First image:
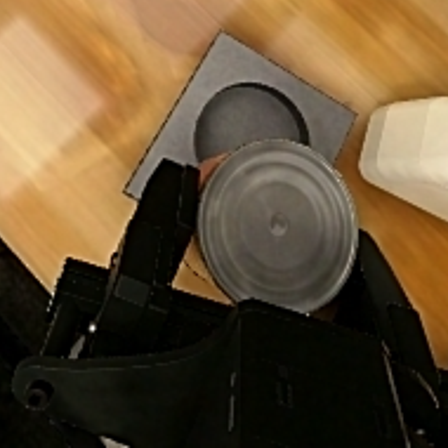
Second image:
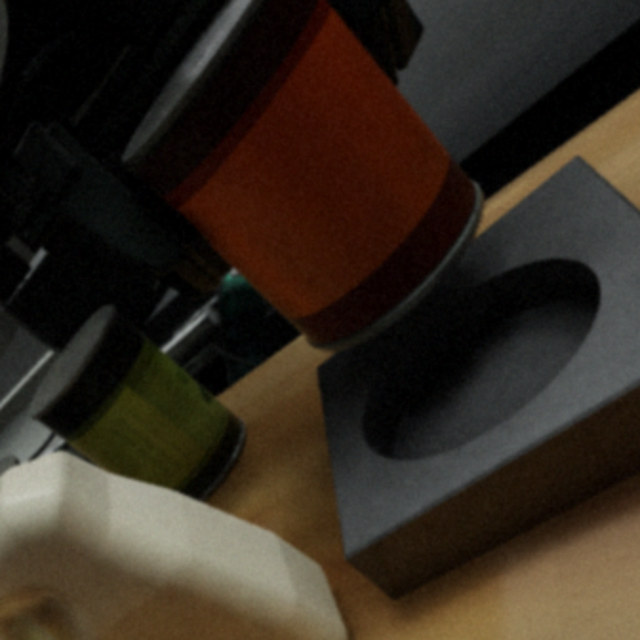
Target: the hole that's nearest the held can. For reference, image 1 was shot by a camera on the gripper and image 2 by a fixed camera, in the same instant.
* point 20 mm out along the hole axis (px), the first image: (265, 136)
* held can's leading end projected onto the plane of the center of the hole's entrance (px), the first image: (223, 217)
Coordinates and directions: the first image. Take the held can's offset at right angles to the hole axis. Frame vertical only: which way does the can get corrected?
Toward the top
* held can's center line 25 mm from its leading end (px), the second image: (316, 192)
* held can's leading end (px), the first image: (230, 218)
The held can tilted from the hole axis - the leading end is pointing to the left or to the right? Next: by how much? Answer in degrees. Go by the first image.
0°
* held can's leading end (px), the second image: (389, 272)
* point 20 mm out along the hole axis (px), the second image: (404, 294)
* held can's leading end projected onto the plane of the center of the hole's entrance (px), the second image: (422, 308)
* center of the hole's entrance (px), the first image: (252, 141)
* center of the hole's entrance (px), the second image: (466, 361)
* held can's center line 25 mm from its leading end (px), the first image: (247, 220)
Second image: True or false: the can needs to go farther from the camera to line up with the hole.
False
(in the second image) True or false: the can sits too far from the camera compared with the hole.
True
